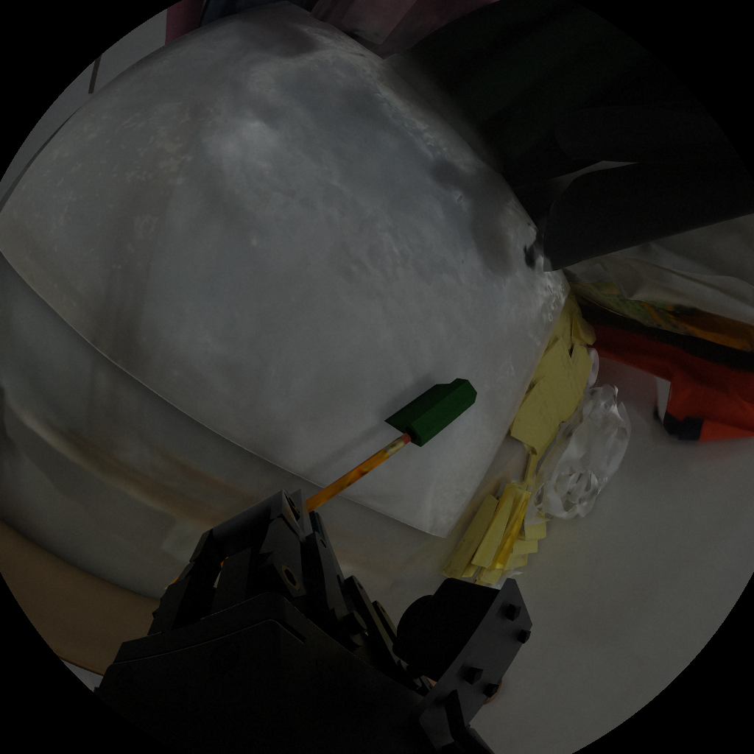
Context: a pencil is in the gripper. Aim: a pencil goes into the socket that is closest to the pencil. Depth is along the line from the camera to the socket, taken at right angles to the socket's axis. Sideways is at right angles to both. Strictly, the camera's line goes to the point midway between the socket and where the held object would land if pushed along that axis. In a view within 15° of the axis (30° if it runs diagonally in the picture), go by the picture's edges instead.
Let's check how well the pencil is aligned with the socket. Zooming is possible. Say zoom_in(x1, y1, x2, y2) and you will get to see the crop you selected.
zoom_in(340, 390, 440, 490)
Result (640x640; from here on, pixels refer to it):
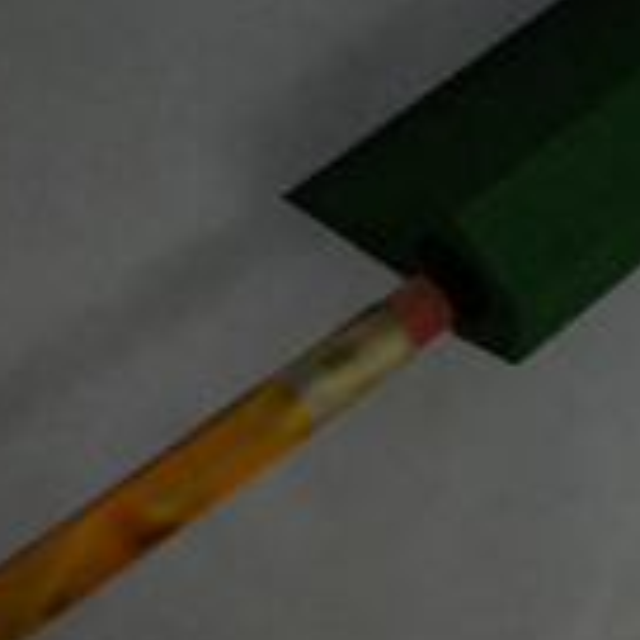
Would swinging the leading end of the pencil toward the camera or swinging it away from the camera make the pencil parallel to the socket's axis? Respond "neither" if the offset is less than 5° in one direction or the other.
neither
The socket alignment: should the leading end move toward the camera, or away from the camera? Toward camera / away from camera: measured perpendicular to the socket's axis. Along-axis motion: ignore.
Toward
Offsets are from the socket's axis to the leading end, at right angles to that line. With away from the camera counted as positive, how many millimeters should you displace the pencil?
-6.1 mm
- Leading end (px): (437, 296)
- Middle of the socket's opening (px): (452, 278)
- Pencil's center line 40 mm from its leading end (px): (118, 527)
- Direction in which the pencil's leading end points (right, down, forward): [0.79, -0.48, 0.39]
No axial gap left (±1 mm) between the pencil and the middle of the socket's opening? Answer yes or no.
Yes
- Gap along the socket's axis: 0.2 mm
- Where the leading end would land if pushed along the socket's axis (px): (438, 295)
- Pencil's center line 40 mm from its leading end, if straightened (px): (119, 530)
